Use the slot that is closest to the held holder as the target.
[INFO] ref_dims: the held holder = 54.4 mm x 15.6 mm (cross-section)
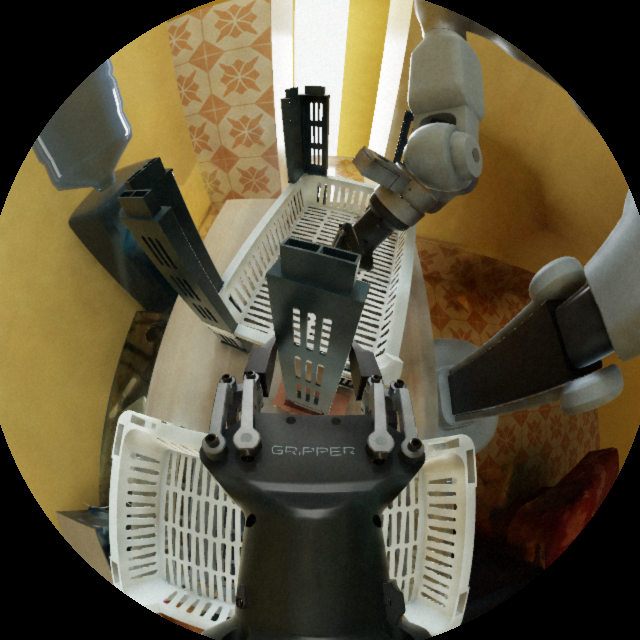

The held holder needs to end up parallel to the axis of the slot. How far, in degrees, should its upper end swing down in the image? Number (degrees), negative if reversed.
12
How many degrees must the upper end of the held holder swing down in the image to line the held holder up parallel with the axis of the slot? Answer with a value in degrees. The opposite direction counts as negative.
12
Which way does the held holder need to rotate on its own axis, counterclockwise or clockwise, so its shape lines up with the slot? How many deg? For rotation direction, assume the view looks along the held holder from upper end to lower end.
2 degrees counterclockwise
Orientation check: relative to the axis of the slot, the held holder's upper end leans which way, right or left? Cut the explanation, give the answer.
Right
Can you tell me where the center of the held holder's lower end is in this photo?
[308, 405]
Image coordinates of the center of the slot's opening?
[305, 405]
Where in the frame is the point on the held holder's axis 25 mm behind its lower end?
[309, 399]
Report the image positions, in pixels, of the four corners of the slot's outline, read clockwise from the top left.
[288, 393], [327, 406], [323, 418], [283, 404]
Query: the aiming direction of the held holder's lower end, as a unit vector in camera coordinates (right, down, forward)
[-0.06, 0.63, 0.78]
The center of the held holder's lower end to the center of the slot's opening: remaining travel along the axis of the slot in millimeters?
Unclear when looking along the axis: about 0 to 20 mm. A side view would help.
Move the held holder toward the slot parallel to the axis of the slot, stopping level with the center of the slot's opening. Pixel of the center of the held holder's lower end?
[308, 406]
